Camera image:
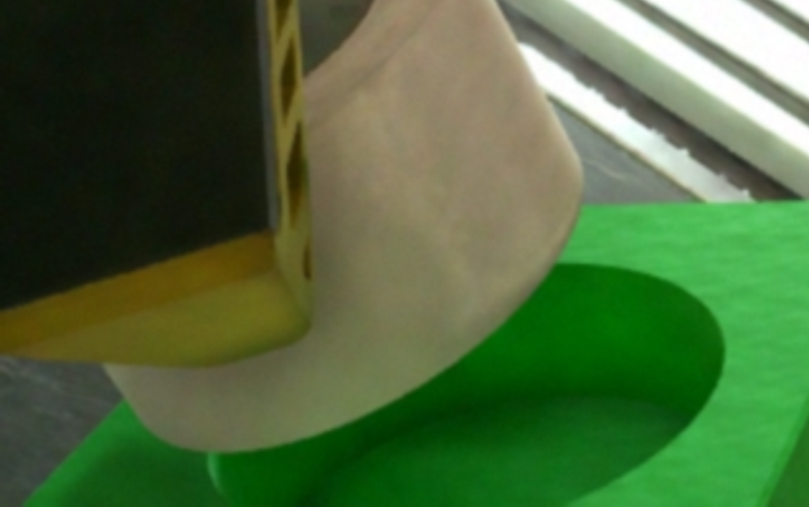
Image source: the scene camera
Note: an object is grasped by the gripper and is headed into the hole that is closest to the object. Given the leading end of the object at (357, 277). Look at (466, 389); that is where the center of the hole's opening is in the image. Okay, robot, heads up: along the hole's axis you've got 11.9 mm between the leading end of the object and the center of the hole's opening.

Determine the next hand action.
Tilt the object's back end 14° right and 3° to the far side, pivoting on its leading end. Shift the object 10.0 mm right and 15.7 mm to the near side. Then guide it straight in.

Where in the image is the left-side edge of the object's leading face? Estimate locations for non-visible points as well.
(133, 392)

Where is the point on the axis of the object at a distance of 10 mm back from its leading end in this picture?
(322, 218)

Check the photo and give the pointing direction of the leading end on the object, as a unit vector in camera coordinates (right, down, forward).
[0.40, 0.80, 0.45]

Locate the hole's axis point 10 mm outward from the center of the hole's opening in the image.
(449, 321)

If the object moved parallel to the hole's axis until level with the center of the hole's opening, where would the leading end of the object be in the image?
(378, 354)
